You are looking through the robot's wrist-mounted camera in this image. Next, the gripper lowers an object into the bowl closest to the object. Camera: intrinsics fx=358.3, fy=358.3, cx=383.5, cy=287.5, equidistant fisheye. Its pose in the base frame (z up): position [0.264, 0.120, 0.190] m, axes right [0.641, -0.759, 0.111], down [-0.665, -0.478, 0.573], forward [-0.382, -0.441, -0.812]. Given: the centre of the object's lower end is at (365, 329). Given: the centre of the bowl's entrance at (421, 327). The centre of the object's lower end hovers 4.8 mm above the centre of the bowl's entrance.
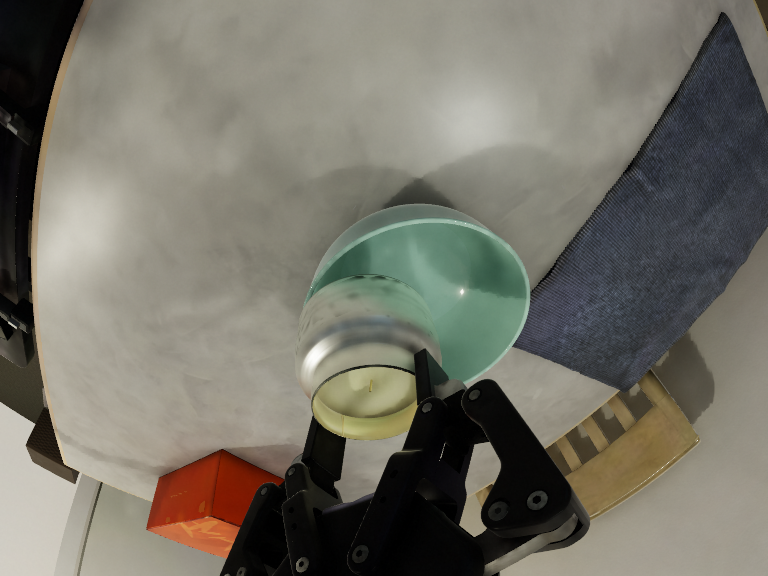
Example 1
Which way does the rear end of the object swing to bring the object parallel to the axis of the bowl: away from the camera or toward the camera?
Away
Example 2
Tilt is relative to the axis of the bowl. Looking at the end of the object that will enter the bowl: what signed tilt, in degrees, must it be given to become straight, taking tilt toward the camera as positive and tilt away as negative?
2°
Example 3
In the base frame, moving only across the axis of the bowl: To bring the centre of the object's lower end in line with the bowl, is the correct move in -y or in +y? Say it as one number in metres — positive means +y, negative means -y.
-0.0315
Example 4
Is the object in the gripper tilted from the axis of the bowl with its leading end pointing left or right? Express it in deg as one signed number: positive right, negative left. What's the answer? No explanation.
1
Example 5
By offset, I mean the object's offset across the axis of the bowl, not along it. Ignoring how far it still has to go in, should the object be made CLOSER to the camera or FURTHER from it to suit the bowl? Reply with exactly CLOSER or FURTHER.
FURTHER
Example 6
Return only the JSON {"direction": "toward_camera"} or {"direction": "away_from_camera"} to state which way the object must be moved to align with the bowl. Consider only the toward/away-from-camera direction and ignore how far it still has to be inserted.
{"direction": "away_from_camera"}
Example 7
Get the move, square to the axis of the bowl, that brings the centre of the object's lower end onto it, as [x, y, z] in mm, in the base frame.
[18.2, -31.5, 0.0]
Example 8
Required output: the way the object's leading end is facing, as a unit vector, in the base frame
[-0.02, -0.04, -1.00]
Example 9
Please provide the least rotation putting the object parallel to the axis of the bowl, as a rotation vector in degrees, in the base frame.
[2, -1, 0]
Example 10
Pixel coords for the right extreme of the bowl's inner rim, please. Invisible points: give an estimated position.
(526, 304)
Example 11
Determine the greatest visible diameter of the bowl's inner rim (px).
224 px
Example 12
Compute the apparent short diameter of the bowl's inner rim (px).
169 px
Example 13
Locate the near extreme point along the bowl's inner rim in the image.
(407, 225)
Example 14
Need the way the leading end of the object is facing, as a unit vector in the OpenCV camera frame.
[-0.09, -0.54, 0.83]
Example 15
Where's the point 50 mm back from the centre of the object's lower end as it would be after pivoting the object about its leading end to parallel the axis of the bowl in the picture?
(372, 394)
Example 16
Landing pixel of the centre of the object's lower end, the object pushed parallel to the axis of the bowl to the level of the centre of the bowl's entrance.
(365, 324)
